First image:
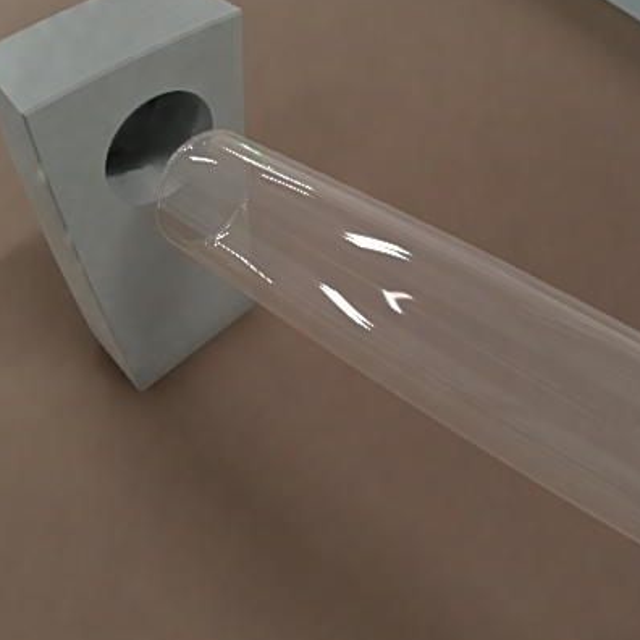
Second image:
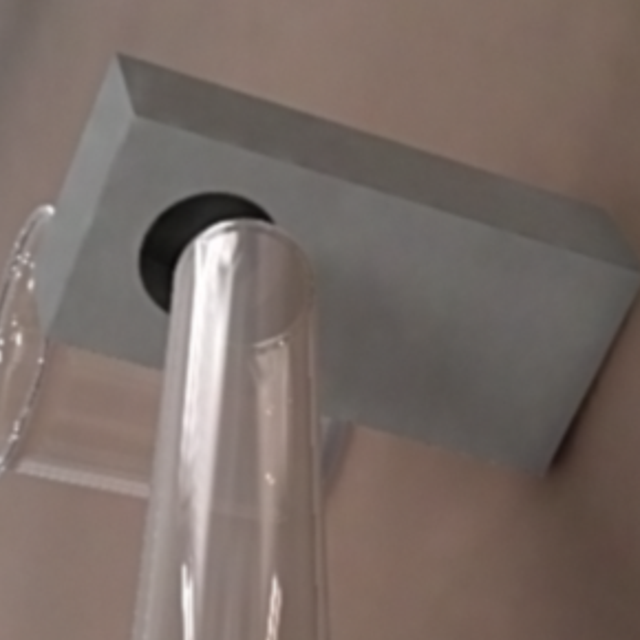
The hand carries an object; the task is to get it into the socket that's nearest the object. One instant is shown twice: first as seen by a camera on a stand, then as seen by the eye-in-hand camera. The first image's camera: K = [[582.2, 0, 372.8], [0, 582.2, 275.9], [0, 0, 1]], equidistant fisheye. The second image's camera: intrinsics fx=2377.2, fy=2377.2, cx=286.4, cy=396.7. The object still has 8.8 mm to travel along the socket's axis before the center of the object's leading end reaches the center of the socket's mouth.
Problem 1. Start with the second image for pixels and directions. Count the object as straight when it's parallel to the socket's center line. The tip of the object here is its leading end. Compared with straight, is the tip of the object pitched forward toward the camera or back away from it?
The tip is pitched back away from the camera.
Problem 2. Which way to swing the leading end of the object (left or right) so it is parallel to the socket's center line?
Left
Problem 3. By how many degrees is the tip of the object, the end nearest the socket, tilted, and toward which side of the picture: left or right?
7° to the right
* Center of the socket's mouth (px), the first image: (161, 149)
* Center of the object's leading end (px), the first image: (205, 189)
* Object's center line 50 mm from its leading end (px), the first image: (520, 369)
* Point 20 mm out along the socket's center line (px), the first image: (246, 225)
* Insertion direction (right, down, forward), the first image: [-0.74, -0.60, 0.32]
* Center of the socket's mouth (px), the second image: (211, 259)
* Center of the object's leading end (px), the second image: (245, 285)
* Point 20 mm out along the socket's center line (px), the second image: (234, 330)
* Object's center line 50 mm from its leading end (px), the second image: (238, 445)
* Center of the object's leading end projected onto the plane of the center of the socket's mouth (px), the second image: (234, 255)
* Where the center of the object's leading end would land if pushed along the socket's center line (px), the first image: (171, 158)
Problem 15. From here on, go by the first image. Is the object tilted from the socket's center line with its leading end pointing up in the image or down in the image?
Down
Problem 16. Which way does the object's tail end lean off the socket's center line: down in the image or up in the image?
Up
